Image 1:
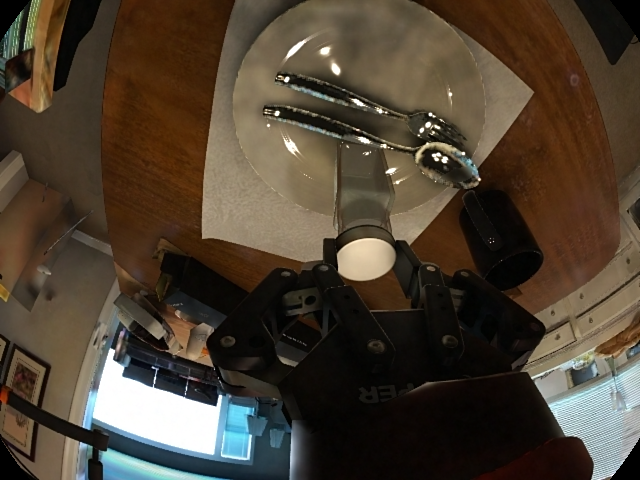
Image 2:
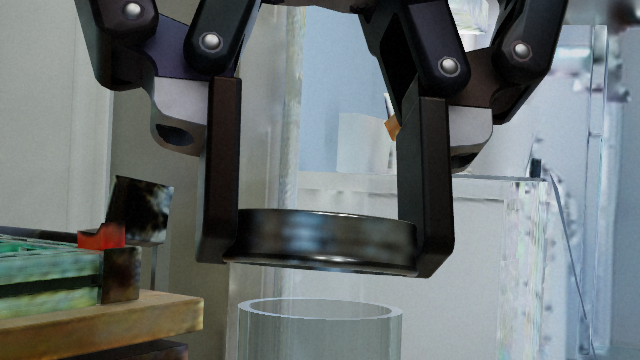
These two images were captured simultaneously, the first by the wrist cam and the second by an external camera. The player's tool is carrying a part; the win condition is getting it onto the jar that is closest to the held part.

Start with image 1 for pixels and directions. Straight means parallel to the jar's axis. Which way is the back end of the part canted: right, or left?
It's canted right.

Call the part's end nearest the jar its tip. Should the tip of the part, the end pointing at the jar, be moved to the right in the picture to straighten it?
Yes

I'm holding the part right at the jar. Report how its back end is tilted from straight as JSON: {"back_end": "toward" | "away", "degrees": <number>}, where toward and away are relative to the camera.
{"back_end": "toward", "degrees": 5}

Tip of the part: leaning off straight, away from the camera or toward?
Away

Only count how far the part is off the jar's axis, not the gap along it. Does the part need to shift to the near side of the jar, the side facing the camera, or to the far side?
near

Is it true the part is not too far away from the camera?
No

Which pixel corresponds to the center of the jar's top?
(365, 235)

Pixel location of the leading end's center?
(363, 249)

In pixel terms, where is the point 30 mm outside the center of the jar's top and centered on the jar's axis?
(367, 271)

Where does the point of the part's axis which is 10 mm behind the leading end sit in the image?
(365, 260)

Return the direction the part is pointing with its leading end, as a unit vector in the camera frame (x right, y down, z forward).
[-0.01, -0.68, 0.73]

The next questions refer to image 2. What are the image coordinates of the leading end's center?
(319, 269)

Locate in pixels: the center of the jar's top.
(320, 307)

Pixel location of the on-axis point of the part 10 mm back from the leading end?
(323, 224)

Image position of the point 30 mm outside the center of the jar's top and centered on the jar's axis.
(324, 174)

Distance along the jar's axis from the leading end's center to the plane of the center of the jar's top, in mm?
9.1 mm

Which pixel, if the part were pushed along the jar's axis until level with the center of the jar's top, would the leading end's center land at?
(318, 309)

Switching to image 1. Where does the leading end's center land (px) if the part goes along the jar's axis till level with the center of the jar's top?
(362, 239)

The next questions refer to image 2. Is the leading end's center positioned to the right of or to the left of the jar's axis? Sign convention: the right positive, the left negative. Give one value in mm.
-0.4
